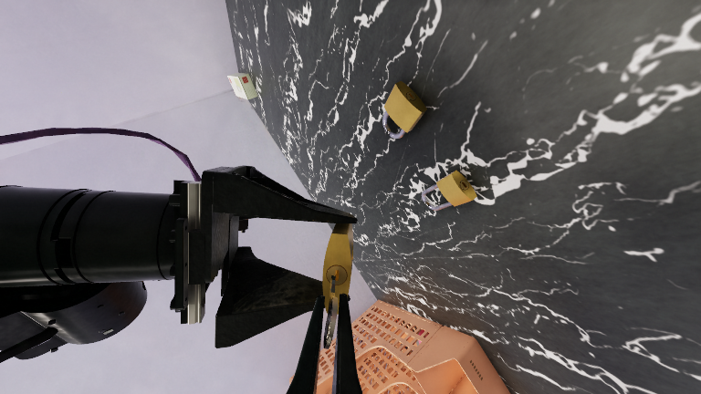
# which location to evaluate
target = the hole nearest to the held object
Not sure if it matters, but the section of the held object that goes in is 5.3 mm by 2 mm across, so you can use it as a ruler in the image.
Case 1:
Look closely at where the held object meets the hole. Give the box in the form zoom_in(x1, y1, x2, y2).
zoom_in(270, 240, 370, 340)
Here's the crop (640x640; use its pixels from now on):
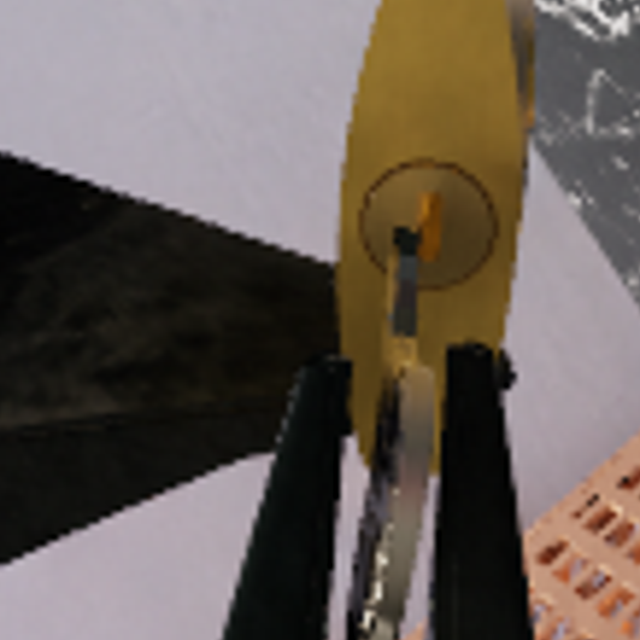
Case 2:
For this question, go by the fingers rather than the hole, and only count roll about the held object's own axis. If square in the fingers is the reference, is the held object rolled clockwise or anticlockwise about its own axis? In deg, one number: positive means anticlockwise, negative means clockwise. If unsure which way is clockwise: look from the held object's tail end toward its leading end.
-5.6
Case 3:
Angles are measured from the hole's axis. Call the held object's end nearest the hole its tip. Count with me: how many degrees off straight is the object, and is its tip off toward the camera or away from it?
4.9 degrees, toward the camera.
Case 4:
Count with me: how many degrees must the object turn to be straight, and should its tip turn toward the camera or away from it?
4.9 degrees, away from the camera.
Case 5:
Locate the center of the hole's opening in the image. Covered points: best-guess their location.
[428, 226]
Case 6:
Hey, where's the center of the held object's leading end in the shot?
[404, 236]
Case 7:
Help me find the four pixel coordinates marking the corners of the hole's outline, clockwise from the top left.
[416, 191], [443, 193], [439, 261], [412, 259]
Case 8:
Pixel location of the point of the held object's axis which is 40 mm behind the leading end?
[382, 617]
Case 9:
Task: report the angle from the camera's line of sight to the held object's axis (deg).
32.2°
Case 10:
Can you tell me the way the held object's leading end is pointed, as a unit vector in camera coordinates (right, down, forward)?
[-0.04, -0.24, 0.97]
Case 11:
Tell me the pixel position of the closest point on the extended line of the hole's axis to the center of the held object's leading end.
[424, 242]
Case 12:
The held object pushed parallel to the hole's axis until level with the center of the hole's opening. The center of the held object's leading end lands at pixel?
[408, 220]
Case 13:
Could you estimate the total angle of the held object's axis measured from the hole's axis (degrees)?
7.8°
